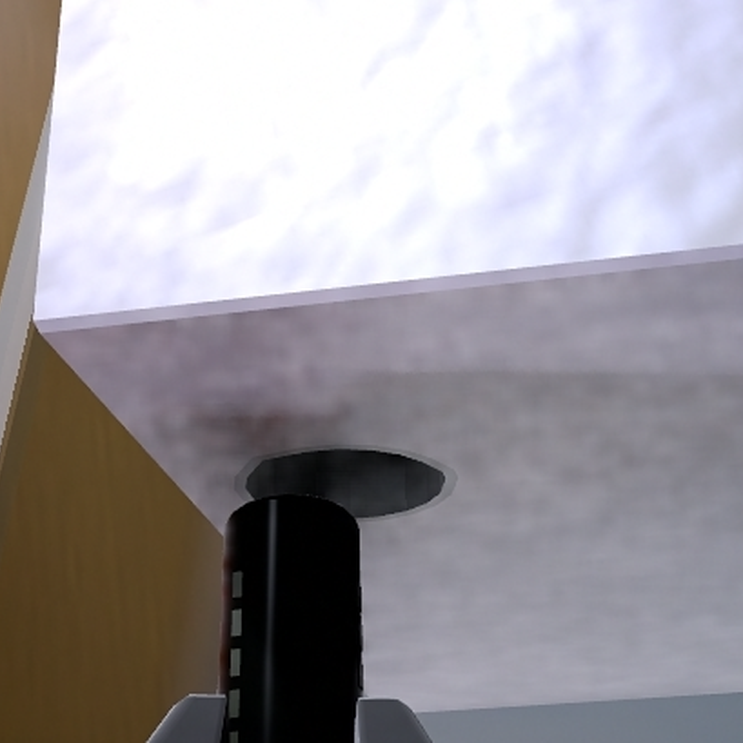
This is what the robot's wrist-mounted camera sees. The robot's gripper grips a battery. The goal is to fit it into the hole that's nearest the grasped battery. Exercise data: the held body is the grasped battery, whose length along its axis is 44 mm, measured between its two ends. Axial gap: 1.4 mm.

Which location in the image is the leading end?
(291, 510)
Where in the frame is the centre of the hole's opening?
(342, 485)
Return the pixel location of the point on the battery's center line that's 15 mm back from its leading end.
(290, 696)
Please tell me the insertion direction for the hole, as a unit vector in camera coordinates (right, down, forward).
[-0.01, -0.88, 0.48]
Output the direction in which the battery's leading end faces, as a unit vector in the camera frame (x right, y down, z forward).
[-0.02, -0.77, 0.63]
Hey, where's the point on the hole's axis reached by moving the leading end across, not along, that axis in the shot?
(342, 503)
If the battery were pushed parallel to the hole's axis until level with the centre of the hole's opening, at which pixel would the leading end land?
(291, 492)
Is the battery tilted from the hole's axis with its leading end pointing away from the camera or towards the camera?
away
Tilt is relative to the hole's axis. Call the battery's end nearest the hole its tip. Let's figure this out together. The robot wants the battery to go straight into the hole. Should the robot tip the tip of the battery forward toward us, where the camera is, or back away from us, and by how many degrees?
Forward toward us, 10.3 degrees.
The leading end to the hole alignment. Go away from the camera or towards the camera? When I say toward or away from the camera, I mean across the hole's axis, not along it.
towards
